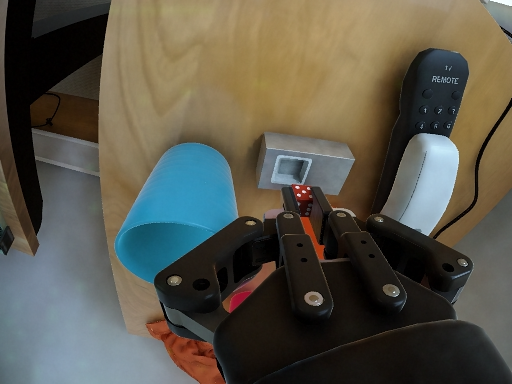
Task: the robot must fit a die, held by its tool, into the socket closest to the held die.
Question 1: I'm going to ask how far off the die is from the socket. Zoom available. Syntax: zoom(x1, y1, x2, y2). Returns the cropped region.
zoom(260, 130, 360, 230)
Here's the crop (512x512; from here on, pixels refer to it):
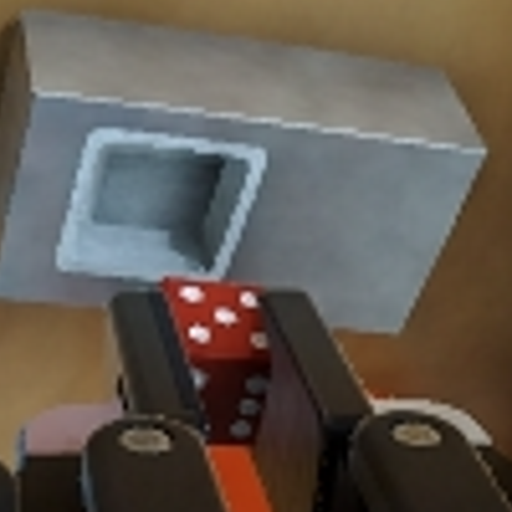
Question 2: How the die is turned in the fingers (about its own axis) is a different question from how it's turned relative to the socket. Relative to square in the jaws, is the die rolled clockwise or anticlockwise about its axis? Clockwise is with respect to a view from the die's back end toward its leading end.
clockwise
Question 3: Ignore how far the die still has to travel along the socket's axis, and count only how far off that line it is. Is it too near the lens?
No
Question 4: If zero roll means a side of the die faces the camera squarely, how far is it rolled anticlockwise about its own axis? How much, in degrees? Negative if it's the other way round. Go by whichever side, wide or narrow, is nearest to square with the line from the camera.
-22
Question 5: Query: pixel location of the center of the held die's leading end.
(203, 323)
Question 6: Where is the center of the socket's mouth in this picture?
(159, 210)
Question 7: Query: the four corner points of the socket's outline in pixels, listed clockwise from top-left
(101, 139), (254, 158), (211, 275), (68, 261)
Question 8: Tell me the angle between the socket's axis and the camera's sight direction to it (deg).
40
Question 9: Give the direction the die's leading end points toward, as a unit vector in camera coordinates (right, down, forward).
[0.00, -0.64, 0.77]
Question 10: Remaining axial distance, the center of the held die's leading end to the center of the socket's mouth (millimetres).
17.8 mm
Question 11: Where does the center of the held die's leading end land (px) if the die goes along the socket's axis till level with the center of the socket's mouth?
(182, 235)
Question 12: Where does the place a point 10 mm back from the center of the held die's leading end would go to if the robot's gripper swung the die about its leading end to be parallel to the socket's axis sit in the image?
(217, 378)
